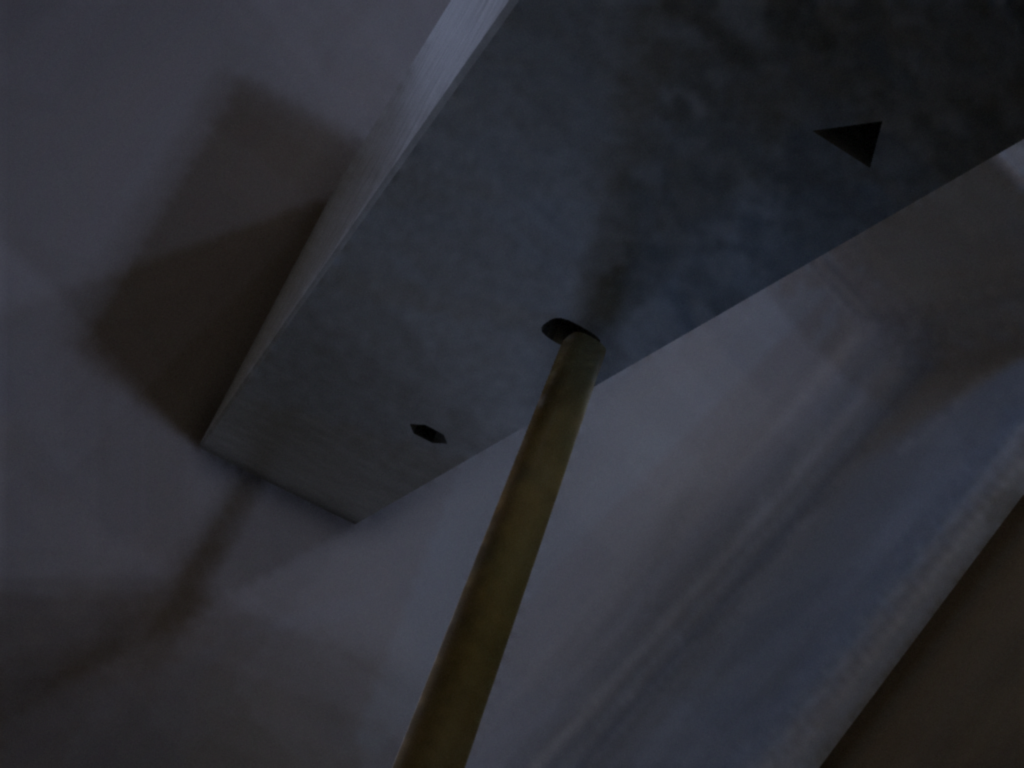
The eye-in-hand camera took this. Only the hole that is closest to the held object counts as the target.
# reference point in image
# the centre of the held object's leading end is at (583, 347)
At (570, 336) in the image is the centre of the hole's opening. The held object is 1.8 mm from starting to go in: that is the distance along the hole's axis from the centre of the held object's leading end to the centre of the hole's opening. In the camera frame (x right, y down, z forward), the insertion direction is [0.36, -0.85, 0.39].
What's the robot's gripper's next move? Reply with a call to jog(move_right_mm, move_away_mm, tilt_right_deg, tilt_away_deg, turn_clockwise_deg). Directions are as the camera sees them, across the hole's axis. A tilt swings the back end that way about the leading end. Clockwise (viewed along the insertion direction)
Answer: jog(-1.6, 2.4, -1, 12, 0)

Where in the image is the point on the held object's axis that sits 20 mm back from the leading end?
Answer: (521, 515)

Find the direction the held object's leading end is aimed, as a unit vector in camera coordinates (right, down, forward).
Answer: [0.31, -0.76, 0.58]

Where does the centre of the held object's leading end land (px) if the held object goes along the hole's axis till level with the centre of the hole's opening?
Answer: (589, 331)
